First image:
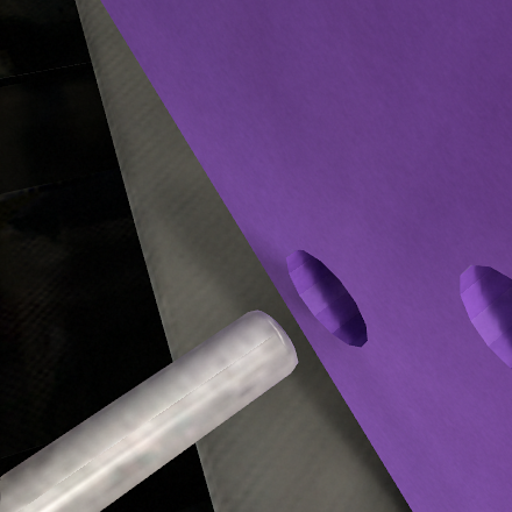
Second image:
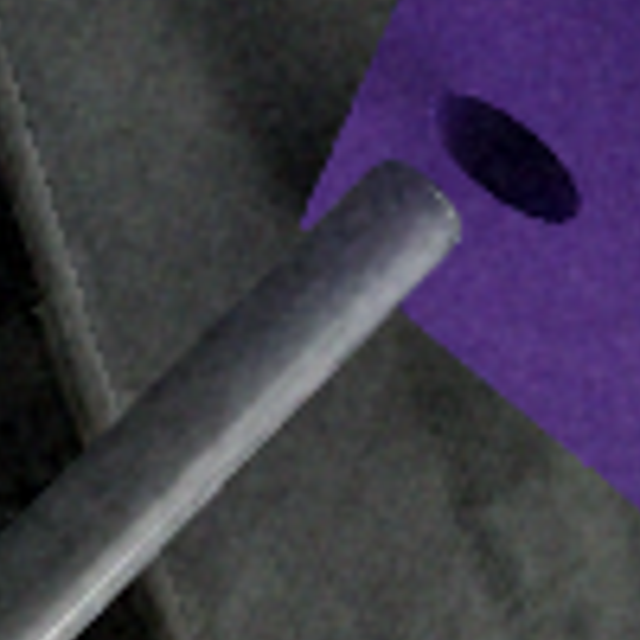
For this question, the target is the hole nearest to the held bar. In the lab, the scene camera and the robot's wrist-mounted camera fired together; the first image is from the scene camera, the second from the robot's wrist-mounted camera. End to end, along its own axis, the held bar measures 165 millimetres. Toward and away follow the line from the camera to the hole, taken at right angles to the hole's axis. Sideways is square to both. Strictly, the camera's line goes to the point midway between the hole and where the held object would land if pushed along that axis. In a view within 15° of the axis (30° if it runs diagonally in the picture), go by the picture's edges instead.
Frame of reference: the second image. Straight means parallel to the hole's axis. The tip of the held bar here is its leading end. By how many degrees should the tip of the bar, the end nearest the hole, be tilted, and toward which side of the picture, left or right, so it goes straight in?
3° to the left

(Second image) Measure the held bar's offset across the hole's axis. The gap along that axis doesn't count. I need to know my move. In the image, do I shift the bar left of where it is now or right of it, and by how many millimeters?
Right of it, 3 mm

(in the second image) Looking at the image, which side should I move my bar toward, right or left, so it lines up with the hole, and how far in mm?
Right, 3 mm

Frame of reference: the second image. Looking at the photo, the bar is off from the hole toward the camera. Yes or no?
No

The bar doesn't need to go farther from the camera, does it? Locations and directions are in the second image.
No, it doesn't.
